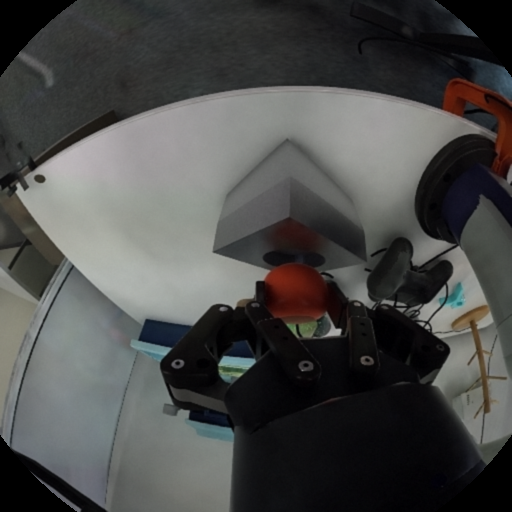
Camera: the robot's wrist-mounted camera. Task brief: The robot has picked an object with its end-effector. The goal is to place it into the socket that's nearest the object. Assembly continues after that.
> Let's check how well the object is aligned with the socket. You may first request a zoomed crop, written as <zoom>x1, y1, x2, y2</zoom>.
<zoom>230, 230, 340, 340</zoom>
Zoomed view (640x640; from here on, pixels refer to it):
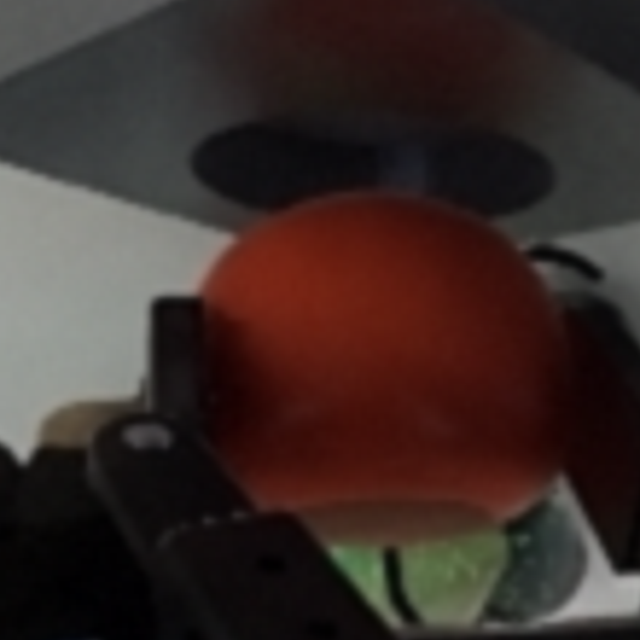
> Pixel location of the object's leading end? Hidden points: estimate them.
(365, 237)
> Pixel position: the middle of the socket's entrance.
(373, 177)
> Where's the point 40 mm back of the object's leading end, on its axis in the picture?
(375, 499)
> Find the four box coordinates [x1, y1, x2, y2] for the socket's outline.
[189, 111, 557, 228]
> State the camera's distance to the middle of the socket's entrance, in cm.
19.0 cm
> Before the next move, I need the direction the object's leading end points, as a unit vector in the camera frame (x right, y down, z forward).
[0.03, -0.86, 0.50]
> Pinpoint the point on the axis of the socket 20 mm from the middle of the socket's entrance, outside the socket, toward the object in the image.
(366, 307)
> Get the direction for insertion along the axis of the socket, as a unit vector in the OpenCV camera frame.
[0.10, -0.94, 0.32]
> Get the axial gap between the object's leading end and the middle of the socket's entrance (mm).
9 mm
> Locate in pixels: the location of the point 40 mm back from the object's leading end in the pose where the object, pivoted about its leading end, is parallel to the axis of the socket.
(348, 507)
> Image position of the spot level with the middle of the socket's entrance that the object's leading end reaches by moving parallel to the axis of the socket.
(368, 177)
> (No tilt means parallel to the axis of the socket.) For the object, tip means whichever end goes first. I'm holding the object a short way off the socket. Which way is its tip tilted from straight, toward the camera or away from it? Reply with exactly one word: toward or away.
away
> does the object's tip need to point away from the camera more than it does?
no
